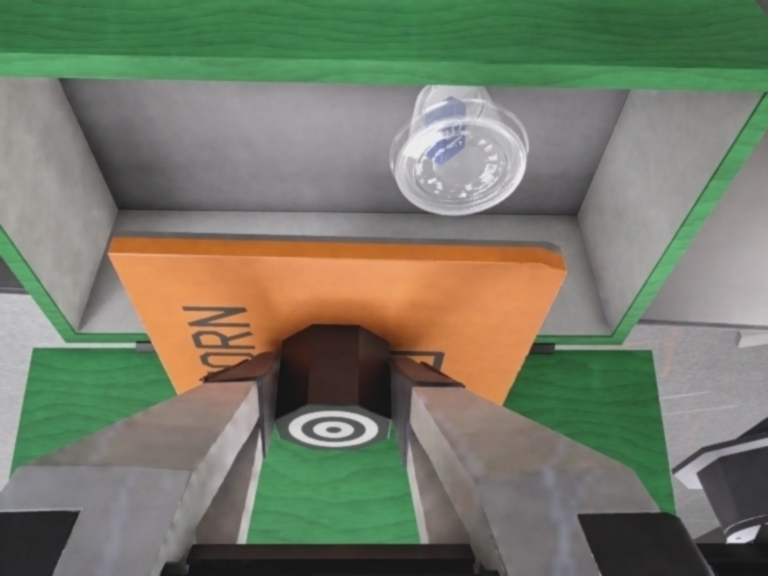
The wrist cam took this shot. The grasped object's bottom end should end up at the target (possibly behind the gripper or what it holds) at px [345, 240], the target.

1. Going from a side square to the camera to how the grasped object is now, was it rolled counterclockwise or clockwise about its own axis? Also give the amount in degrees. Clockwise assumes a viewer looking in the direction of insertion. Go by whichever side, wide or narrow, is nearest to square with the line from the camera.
1° counterclockwise

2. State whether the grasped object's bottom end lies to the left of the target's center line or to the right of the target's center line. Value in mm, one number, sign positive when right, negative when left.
+0.5

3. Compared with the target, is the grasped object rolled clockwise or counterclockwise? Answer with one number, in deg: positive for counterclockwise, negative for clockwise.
-1

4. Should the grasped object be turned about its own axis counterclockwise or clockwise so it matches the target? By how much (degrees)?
1° counterclockwise

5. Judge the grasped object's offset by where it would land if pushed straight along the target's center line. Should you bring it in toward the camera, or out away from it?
In toward the camera

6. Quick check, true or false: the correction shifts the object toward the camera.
True

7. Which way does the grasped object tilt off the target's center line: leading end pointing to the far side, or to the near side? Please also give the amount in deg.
1° to the near side
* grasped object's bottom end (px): (344, 327)
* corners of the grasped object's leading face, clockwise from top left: (117, 228), (563, 239), (494, 392), (190, 388)
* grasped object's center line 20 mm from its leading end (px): (342, 393)
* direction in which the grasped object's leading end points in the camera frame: [-0.01, -0.81, 0.59]
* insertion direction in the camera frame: [-0.02, -0.80, 0.60]

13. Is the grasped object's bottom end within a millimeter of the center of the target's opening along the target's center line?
no
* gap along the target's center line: 30.3 mm
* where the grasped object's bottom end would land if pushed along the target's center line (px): (347, 244)
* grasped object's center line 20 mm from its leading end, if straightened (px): (342, 392)
